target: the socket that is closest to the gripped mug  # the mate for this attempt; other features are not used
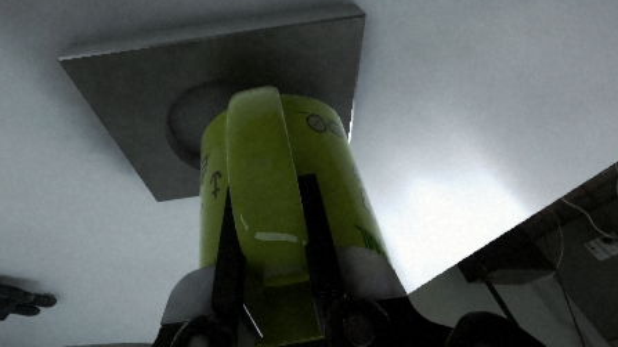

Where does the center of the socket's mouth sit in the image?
(230, 135)
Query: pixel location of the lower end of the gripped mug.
(273, 143)
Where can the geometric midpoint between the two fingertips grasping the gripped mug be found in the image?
(277, 198)
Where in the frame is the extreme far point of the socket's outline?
(235, 175)
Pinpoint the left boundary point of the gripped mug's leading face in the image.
(202, 149)
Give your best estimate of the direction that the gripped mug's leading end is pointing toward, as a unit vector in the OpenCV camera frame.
[-0.14, -0.83, 0.54]
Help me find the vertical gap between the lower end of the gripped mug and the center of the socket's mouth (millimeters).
24.4
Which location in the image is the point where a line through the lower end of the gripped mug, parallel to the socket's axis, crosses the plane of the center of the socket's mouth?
(269, 118)
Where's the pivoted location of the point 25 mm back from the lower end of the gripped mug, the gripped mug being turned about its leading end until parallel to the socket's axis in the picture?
(277, 175)
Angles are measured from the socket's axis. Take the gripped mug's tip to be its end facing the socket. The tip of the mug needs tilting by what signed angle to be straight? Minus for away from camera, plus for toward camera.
-13°
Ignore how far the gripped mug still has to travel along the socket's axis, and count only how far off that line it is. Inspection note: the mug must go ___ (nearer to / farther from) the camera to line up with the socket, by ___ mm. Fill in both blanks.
Farther from, 12.1 mm
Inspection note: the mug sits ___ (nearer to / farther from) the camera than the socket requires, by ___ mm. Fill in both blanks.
Nearer to, 12.1 mm
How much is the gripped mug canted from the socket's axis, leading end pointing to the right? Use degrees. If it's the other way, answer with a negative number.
-2
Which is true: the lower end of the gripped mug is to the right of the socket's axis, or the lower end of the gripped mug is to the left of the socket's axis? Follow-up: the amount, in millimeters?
26.9 mm right
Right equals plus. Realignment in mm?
-26.9 mm
